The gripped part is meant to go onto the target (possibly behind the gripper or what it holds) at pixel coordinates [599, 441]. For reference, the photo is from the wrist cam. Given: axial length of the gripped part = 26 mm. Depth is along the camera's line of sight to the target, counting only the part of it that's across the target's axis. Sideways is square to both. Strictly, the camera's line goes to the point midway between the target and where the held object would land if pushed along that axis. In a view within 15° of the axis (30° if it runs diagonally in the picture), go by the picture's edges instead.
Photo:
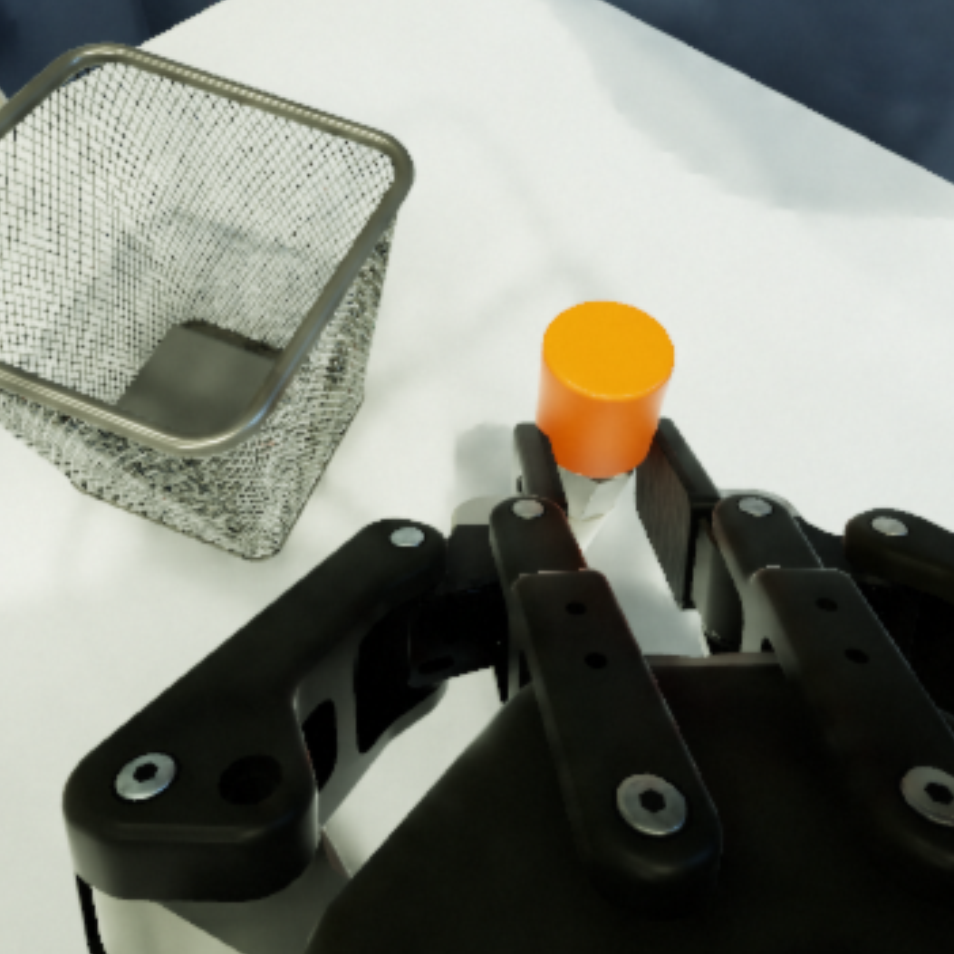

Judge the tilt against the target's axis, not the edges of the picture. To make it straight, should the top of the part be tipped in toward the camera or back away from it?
It should be tipped 5 degrees in toward the camera.
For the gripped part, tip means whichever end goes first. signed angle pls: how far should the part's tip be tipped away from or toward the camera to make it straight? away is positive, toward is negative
+5°
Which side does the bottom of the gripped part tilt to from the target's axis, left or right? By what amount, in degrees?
Right, 8°
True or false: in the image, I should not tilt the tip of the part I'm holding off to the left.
False
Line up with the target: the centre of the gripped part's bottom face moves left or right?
Right
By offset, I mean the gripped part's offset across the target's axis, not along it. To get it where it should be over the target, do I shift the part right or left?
right
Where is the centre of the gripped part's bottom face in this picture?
[593, 429]
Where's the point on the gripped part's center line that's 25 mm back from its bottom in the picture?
[607, 350]
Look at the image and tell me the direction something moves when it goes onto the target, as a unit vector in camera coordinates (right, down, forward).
[-0.10, 0.55, 0.83]
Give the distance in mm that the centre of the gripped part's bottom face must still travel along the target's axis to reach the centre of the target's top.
5 mm
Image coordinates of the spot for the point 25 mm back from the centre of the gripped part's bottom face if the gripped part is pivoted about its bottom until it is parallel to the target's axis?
[622, 366]
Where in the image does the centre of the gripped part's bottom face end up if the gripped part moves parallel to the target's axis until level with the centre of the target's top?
[588, 439]
